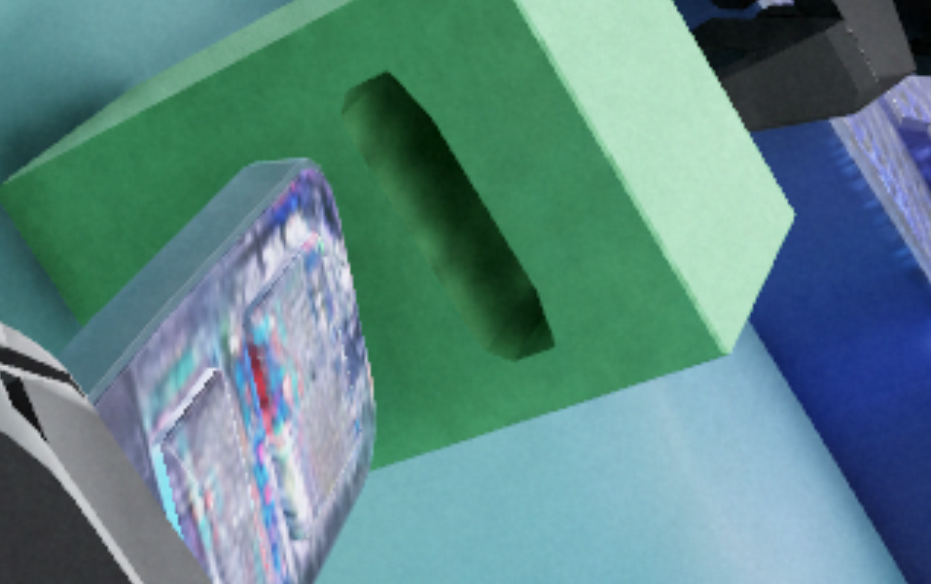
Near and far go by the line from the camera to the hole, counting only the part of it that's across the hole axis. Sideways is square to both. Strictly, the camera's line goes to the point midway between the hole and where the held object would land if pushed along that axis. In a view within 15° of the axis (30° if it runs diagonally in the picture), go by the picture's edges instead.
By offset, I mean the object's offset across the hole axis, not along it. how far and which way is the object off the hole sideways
6.1 mm left
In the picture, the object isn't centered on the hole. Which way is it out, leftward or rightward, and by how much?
Leftward, 6.1 mm
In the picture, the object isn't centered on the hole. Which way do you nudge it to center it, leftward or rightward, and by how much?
Rightward, 6.1 mm
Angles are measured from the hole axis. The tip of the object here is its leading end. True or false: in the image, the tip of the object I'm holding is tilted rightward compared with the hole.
False
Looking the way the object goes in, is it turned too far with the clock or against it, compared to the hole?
With it
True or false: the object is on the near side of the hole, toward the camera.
False
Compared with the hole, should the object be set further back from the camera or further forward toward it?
Further forward
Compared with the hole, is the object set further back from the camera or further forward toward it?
Further back
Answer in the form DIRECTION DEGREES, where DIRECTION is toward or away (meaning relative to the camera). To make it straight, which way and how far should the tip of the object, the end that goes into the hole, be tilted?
toward 11
